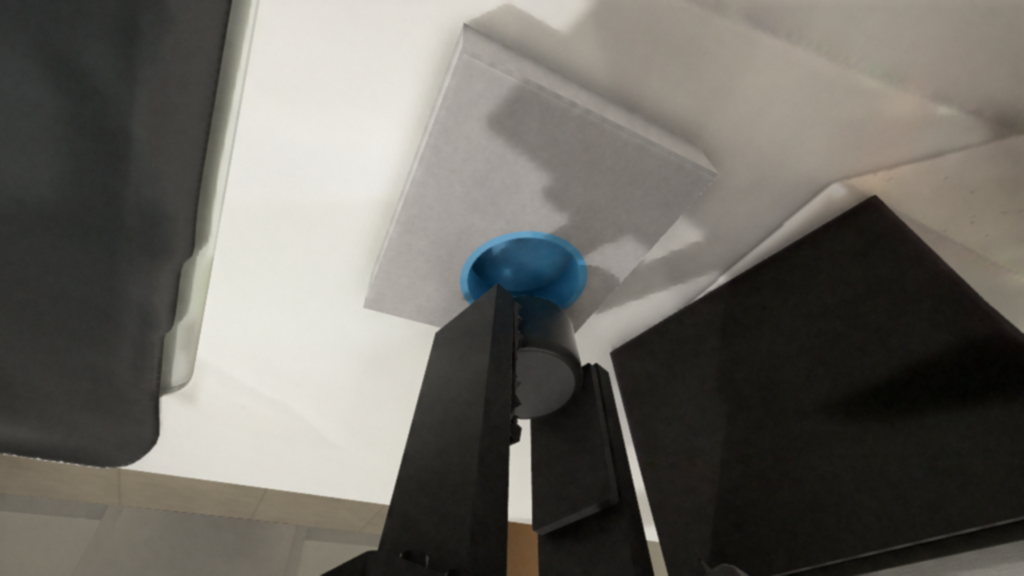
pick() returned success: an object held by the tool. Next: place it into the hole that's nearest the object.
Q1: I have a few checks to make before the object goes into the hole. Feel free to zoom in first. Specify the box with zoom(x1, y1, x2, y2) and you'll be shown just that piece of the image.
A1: zoom(390, 210, 630, 450)
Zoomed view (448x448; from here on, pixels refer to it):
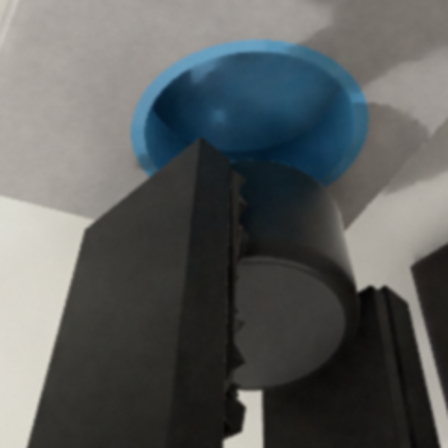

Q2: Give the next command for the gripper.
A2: Swing the object's tail end 10.5° farther from the camera, pivoting on its leading end. Move the object 2.0 mm right and 18.3 mm closer to the camera. Then push it straight in.

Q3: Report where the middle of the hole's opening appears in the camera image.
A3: (250, 134)

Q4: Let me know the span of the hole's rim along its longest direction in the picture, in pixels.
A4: 211 px

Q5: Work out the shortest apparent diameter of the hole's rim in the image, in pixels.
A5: 151 px

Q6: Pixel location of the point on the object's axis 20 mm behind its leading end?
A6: (255, 313)

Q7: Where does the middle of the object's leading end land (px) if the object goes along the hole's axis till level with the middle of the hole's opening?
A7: (246, 203)
